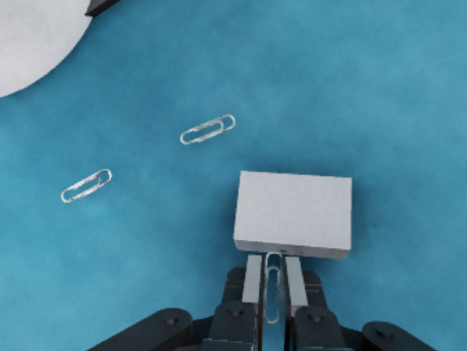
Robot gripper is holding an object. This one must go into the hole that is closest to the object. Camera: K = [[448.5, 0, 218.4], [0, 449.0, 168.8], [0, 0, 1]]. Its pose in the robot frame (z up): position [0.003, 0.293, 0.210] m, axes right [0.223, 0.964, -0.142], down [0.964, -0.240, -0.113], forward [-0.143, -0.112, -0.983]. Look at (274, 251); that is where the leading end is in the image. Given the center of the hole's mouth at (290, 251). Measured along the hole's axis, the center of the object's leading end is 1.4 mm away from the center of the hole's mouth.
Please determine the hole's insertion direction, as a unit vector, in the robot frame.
[-0.91, 0.29, -0.29]
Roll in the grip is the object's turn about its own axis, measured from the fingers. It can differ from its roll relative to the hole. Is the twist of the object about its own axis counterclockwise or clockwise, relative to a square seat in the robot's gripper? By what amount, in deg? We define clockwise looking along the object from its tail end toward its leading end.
Hard to tell from this view: probably between 22.0 deg clockwise and 14.0 deg counterclockwise. I'd look again from closer, or from another side.
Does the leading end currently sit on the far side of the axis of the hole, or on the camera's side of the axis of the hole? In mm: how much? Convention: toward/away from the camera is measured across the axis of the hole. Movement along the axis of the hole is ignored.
Hard to tell from this view: somewhere between 7.0 mm to the camera's side and 4.0 mm to the far side. I'd look again from closer, or from another side.
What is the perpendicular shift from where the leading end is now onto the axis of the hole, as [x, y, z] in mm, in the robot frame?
[3.3, 5.6, -4.6]
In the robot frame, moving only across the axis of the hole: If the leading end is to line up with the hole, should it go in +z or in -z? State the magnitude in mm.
Can't tell exactly from this view: somewhere between 7.0 mm -z and 4.0 mm +z. I'd look again from closer, or from another side.
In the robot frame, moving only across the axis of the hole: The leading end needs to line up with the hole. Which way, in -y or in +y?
+y
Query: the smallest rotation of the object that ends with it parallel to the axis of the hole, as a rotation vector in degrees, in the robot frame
[-1, -3, 0]
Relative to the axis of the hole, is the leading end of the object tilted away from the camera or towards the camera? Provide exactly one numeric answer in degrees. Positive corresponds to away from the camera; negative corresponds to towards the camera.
-3.3
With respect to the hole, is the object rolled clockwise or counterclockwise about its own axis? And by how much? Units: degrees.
Unclear from this view: probably between 17.0 deg clockwise and 19.0 deg counterclockwise. A closer look or another angle would help.
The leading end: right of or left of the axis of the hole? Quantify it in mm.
Left, 6.3 mm
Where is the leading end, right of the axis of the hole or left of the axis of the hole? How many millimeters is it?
Left, 6.3 mm
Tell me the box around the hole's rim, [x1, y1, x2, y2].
[278, 250, 302, 253]
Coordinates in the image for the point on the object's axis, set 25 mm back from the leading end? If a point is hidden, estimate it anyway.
(270, 315)
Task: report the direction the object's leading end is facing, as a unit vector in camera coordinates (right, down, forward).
[0.11, -0.94, 0.33]
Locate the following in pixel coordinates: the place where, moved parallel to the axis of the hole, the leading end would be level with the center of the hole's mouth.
(275, 247)
